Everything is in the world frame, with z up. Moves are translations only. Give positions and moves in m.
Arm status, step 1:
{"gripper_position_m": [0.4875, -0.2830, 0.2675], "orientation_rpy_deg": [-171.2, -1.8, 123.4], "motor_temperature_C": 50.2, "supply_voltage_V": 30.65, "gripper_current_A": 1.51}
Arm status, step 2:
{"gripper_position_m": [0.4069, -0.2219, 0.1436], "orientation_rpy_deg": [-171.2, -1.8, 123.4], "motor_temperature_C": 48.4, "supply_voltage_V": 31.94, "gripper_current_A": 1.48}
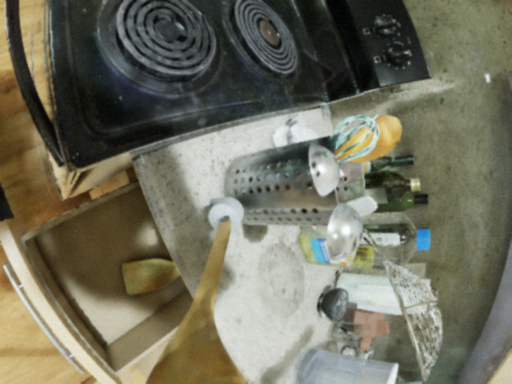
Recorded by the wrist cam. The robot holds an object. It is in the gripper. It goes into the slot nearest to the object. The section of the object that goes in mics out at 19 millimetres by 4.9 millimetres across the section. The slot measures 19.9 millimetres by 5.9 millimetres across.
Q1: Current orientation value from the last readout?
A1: [-171.2, -1.8, 123.4]
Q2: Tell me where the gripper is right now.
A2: [0.4069, -0.2219, 0.1436]
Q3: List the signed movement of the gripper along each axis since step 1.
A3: [-0.0806, 0.0611, -0.1239]
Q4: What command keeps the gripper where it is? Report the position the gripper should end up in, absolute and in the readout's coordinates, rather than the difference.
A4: [0.4069, -0.2219, 0.1436]
